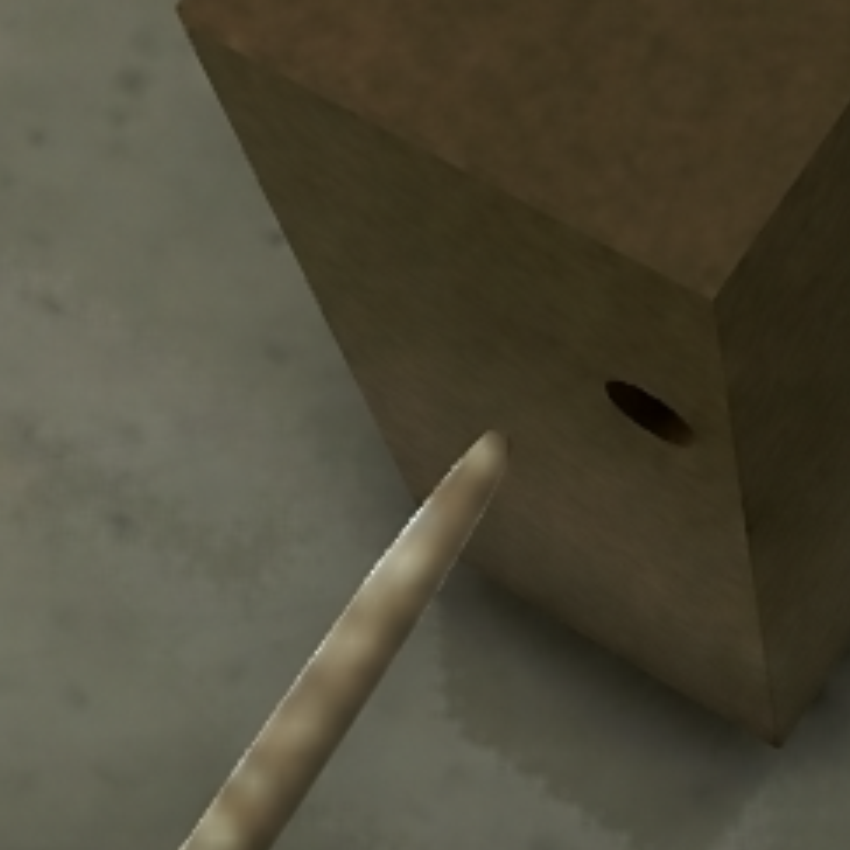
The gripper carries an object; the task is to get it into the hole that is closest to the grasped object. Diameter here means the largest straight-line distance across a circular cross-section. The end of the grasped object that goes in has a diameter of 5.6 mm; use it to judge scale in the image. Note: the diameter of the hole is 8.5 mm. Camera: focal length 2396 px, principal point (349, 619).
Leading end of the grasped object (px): (504, 434)
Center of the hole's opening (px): (650, 413)
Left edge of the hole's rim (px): (605, 382)
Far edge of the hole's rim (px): (640, 426)
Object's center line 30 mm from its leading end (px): (290, 753)
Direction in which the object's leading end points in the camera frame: [0.55, -0.82, 0.18]
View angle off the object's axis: 74°
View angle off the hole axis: 73°
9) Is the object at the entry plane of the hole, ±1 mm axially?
No
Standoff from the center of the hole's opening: 8.6 mm
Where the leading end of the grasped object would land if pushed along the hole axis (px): (565, 346)
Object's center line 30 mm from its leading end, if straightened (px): (283, 749)
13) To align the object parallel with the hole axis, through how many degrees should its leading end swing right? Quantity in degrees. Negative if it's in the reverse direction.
1
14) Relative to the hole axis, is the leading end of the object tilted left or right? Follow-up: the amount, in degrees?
Left, 1°
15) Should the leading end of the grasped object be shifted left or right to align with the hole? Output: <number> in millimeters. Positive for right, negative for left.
8.5
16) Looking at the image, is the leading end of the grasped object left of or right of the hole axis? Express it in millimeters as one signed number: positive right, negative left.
-8.5
